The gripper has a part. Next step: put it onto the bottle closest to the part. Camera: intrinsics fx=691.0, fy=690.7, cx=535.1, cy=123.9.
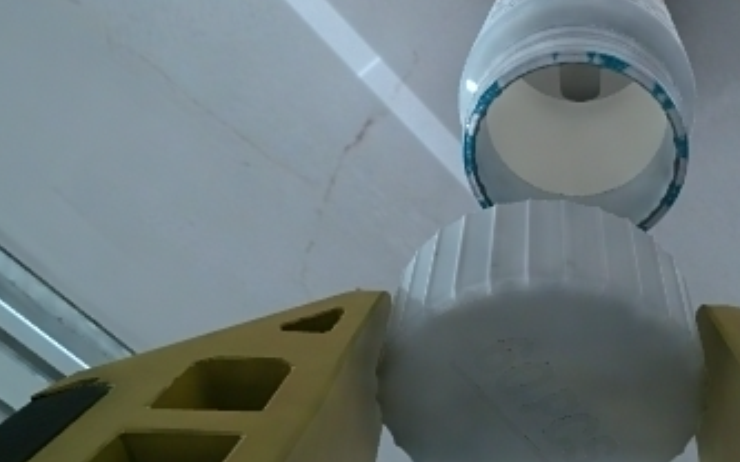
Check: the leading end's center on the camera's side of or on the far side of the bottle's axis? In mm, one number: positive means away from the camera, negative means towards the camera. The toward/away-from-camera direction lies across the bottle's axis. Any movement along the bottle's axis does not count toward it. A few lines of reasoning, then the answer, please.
Leading end at (542, 318), bottle at (574, 160)
Gap along the axis ≈ 18.0 mm
Pushed straight on, it lands at (548, 246)
Its miss has a component of 87.6 px away from the camera
Scale that way ≈ 5.34 px/mm
Offset = 87.6 / 5.34 = 16.4 mm
So: 16.4
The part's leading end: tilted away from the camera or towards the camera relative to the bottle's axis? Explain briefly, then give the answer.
Leading end at (542, 318)
10 mm back along its center line: (541, 374)
If it were straight, that would be at (537, 369)
The difference has a component of 4.8 px away from the camera
At about 5.87 px/mm, that's 4.8 / 5.87 = 0.8 mm
Its tail end leans asin(0.8 / 10) = 5° that way, so its leading end points towards the camera
So: towards
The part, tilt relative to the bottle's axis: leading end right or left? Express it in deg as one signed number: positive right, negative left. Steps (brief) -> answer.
Leading end at (542, 318)
10 mm back along its center line: (541, 374)
If it were straight, that would be at (537, 369)
The difference has a component of 4.9 px right
At about 7.7 px/mm, that's 4.9 / 7.7 = 0.6 mm
Its tail end leans asin(0.6 / 10) = 3° that way, so its leading end points left
So: -3
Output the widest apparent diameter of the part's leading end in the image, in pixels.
295 px
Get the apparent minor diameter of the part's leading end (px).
218 px
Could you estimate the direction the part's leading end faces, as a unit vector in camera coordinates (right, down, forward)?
[0.01, -0.49, 0.87]
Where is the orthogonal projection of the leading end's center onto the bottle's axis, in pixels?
(572, 222)
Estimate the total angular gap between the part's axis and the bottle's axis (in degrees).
6°
